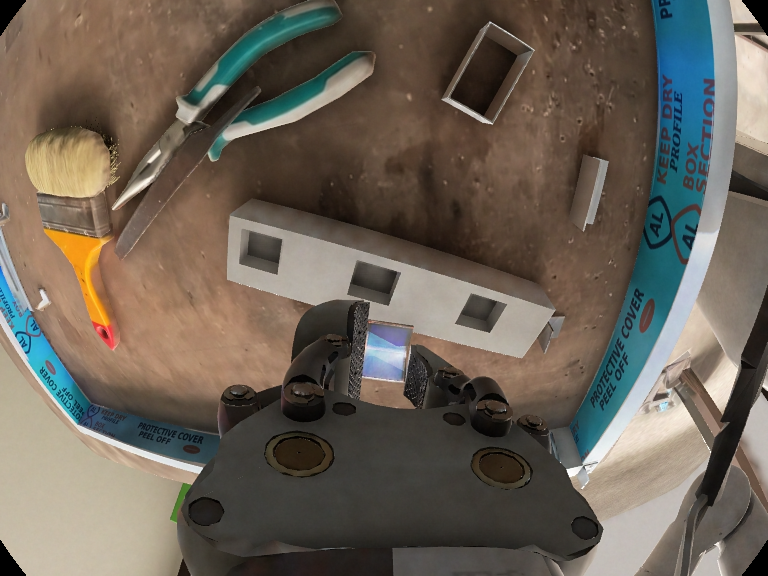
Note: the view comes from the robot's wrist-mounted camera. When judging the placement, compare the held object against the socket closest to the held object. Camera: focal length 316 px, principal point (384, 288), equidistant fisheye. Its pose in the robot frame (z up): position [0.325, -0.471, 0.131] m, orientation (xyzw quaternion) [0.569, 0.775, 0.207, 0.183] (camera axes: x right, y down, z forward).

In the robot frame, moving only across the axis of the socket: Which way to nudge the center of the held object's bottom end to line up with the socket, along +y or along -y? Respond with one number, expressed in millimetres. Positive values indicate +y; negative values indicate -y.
-12.1
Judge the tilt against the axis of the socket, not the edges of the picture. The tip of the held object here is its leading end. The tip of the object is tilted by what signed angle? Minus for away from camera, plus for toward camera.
+4°
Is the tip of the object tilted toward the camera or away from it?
toward
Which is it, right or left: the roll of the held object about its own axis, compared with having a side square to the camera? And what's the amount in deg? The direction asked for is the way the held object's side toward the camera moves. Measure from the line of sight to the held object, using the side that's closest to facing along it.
Right, 6°
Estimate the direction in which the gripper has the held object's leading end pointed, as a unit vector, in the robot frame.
[-0.07, -0.01, -1.00]
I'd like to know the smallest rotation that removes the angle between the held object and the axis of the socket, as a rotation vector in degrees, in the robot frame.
[1, -4, 0]
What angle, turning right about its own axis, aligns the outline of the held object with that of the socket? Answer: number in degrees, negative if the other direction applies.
8
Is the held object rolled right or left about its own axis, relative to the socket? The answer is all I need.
Left
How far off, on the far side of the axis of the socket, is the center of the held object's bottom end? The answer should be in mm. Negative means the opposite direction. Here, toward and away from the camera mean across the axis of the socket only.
11.8
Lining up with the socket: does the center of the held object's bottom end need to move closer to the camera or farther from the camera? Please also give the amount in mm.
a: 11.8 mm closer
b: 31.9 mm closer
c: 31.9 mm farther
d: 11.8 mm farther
a
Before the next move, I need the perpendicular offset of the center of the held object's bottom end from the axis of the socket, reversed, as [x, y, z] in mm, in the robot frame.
[-9.5, -12.1, 0.0]
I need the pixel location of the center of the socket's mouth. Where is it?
(373, 283)
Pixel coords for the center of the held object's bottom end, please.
(387, 337)
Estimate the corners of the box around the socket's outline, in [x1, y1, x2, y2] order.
[346, 259, 401, 306]
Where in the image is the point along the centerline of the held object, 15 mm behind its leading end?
(386, 360)
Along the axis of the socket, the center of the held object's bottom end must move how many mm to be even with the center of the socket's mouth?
28.0 mm
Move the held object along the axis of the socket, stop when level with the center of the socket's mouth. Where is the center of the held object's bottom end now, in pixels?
(389, 303)
